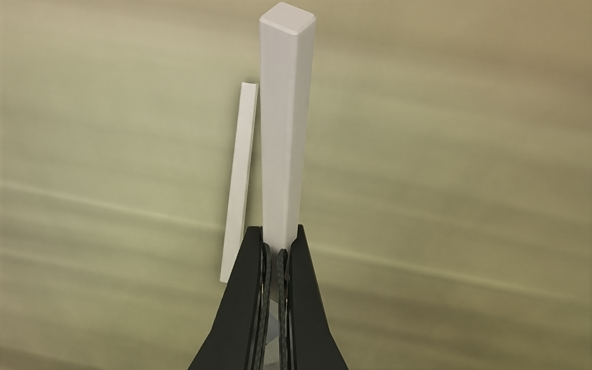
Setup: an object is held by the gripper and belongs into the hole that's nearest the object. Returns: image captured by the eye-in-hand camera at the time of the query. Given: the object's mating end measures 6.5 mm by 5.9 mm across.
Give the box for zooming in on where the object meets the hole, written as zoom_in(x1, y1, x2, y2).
zoom_in(170, 180, 360, 370)
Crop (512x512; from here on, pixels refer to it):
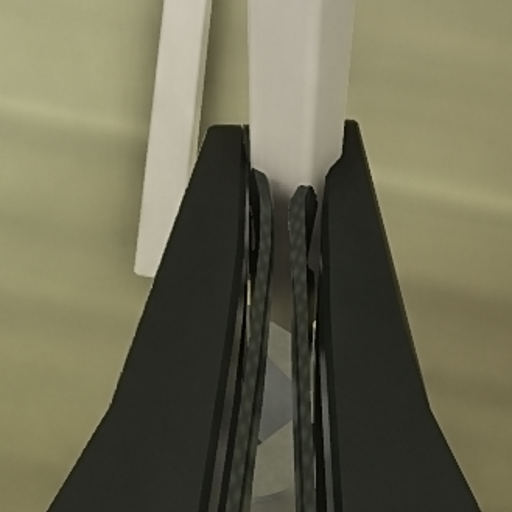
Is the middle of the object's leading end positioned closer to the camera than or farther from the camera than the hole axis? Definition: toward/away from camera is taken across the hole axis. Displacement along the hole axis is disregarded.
Closer
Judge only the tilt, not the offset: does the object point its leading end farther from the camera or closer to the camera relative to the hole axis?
Farther
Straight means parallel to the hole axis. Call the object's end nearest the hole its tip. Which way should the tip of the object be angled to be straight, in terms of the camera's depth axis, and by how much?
Toward the camera, 3°
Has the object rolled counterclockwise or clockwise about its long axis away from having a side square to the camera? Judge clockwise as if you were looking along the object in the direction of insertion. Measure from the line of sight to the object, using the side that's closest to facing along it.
Clockwise
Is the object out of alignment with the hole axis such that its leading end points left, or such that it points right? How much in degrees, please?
0°
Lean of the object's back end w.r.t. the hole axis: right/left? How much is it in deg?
0°
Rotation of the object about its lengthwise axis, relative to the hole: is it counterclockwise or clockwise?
Counterclockwise
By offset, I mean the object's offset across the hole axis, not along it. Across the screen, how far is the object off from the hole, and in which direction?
4.9 mm to the right
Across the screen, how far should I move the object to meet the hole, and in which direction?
4.9 mm to the left
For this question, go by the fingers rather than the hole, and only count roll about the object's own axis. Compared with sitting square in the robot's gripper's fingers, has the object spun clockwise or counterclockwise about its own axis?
Clockwise
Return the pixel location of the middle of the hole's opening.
(243, 396)
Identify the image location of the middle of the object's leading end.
(290, 305)
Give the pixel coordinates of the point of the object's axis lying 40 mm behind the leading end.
(299, 54)
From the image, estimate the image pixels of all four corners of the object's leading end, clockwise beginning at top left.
(281, 270), (331, 300), (300, 341), (249, 310)
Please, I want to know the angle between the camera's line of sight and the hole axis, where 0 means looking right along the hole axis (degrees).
30°
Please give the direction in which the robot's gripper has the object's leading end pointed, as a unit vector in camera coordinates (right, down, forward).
[-0.04, 0.66, 0.75]
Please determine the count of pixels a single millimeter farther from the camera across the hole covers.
7.6
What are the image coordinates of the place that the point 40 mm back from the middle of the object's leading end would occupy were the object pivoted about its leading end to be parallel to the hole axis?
(303, 34)
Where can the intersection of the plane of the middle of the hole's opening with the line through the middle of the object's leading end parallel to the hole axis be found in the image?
(284, 445)
